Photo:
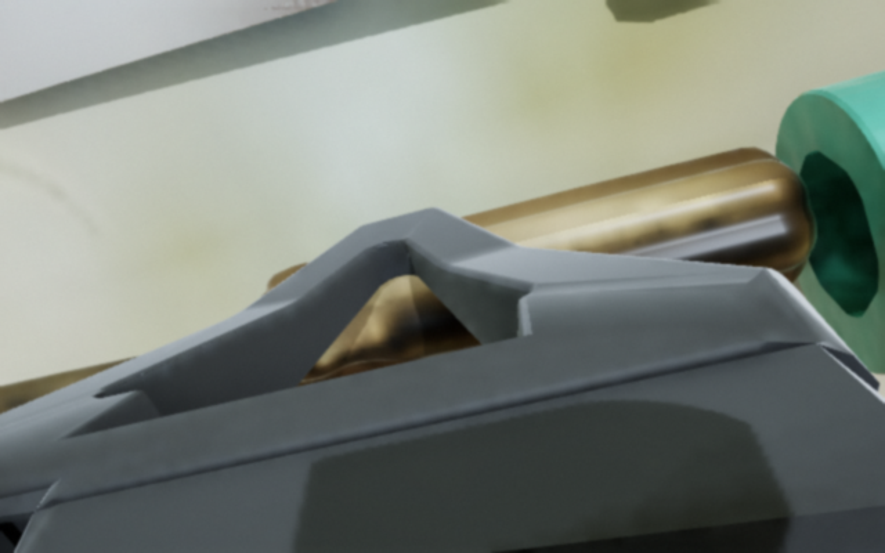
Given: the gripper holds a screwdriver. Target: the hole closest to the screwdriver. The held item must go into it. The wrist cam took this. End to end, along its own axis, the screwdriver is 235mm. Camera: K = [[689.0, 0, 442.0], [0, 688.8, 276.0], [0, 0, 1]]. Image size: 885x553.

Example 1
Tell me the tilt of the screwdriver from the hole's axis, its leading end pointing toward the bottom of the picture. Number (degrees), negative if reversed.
0.1
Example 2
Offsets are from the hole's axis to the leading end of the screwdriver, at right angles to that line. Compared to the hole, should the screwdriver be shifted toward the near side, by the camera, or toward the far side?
Toward the near side, 2 mm.
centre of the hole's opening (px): [832, 234]
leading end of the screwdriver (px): [804, 208]
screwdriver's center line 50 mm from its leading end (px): [482, 287]
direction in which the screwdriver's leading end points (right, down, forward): [0.96, -0.24, -0.15]
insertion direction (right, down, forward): [0.96, -0.24, -0.15]
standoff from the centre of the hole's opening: 2 mm
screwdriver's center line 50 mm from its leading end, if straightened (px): [482, 288]
